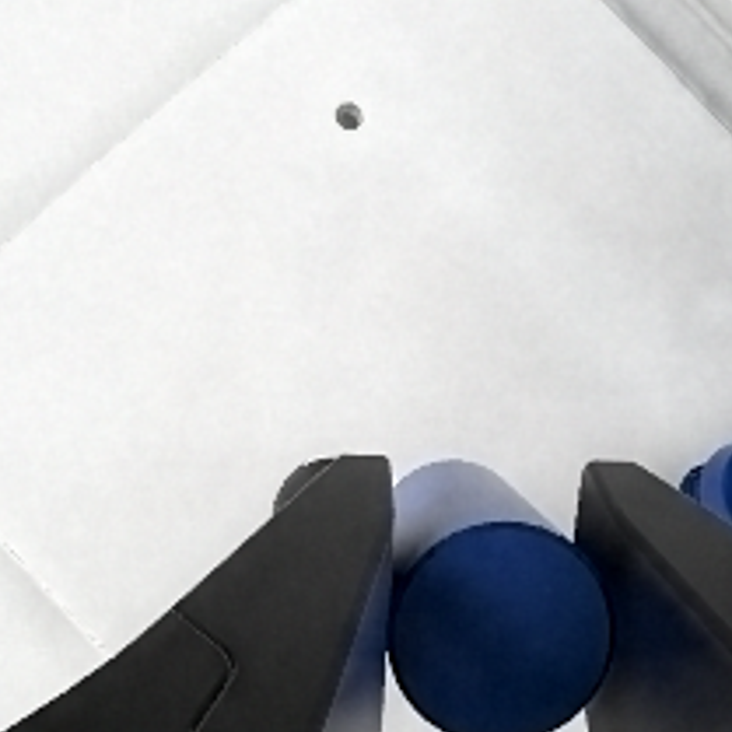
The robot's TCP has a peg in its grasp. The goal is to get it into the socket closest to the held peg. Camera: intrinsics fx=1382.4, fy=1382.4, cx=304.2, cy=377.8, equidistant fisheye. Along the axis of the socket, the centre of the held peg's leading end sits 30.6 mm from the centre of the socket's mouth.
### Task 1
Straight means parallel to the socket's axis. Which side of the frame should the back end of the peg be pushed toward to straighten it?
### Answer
Right
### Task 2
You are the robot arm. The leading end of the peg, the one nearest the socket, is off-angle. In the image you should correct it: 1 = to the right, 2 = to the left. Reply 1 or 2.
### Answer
2
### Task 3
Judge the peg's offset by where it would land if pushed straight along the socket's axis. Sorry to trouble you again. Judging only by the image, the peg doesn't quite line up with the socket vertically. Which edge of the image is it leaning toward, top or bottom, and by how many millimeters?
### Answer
Bottom, 2.5 mm
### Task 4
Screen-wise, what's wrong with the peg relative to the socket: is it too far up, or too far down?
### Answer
It's too far down on the screen.
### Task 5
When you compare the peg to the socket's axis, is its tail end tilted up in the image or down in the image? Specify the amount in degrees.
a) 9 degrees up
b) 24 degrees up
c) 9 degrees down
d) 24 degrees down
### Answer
c
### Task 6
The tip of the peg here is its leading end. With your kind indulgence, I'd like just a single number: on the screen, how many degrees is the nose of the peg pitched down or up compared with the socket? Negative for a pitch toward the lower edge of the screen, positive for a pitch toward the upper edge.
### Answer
+9°
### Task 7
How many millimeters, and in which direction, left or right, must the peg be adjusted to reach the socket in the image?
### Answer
7.7 mm, left
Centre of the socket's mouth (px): [341, 521]
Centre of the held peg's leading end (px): [451, 536]
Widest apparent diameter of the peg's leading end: 155 px
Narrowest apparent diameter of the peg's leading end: 151 px
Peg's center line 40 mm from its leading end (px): [489, 611]
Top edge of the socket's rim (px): [341, 452]
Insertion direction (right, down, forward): [-0.10, 0.13, 0.99]
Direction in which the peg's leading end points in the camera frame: [0.03, -0.03, 1.00]
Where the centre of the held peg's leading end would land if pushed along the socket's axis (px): [402, 541]
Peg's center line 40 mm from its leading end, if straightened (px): [557, 525]
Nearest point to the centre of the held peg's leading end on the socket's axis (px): [378, 511]
